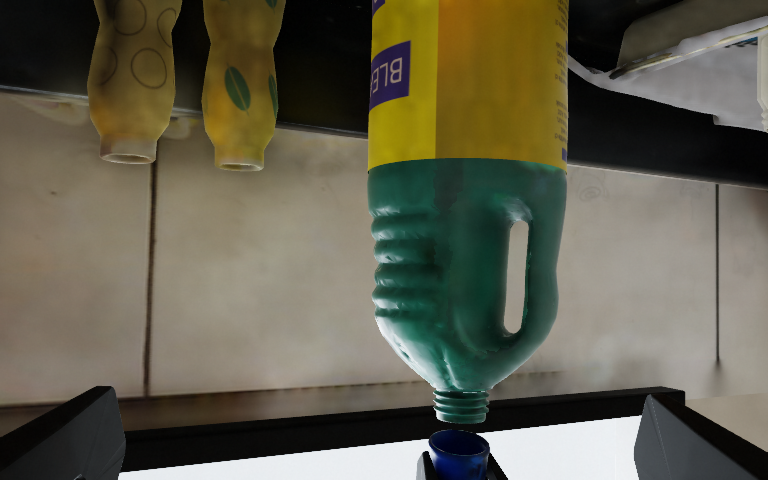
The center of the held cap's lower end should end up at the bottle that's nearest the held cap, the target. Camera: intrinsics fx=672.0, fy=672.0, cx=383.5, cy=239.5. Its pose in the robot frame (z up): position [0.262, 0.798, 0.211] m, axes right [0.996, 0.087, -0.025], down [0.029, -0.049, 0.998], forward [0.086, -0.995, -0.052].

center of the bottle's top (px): (460, 418)
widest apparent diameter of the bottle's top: 49 px
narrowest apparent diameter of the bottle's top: 10 px
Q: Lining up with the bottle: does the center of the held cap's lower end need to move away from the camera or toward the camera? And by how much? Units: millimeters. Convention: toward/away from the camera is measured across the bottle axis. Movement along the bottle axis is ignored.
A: Can't tell exactly from this view: somewhere between 7.0 mm toward and 4.0 mm away. A closer look or another angle would help.
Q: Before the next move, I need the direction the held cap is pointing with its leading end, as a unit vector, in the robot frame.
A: [0.02, 0.20, -0.98]
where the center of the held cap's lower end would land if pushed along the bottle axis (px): (459, 417)
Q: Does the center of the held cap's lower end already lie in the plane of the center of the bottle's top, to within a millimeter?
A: no
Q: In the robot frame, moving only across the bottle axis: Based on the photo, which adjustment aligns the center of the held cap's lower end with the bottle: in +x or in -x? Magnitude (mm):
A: +x, 0.3 mm
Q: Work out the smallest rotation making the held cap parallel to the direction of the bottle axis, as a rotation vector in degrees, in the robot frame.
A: [-11, 1, 0]
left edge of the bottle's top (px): (436, 417)
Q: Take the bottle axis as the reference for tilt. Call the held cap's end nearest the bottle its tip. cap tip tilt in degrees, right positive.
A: 3.2
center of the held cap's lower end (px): (459, 442)
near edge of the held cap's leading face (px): (458, 456)
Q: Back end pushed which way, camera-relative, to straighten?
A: Toward the camera.
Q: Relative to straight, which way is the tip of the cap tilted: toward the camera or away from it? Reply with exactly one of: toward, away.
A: toward
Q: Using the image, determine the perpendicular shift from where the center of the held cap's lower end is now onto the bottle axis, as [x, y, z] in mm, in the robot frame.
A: [0.3, 2.4, 0.0]
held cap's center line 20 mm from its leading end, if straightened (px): (458, 478)
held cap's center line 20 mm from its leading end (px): (456, 475)
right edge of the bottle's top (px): (485, 419)
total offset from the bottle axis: 2.4 mm
